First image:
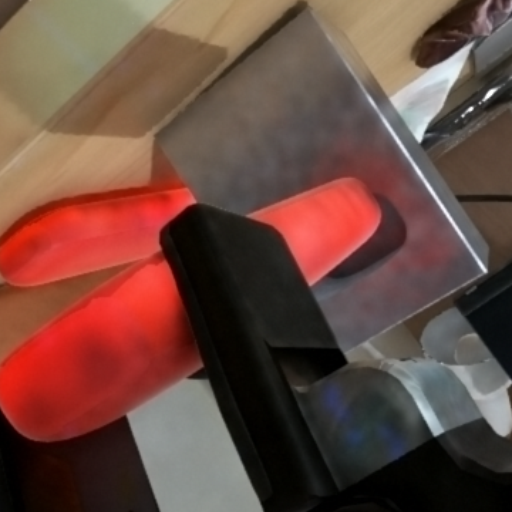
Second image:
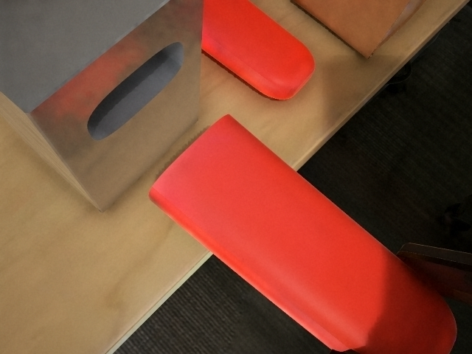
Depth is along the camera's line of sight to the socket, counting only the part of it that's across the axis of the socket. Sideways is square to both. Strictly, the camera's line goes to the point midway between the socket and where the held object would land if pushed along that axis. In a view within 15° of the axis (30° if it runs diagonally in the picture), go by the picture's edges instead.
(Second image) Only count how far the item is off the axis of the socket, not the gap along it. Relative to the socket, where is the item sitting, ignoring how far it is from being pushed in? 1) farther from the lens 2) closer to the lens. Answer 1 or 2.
1

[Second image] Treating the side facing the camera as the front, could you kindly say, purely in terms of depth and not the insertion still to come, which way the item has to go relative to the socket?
Toward the front

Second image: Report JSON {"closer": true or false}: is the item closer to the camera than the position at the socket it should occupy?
{"closer": false}

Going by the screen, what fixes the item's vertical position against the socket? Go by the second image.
Bring it higher

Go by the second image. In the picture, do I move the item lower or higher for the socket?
Move it higher in the picture.
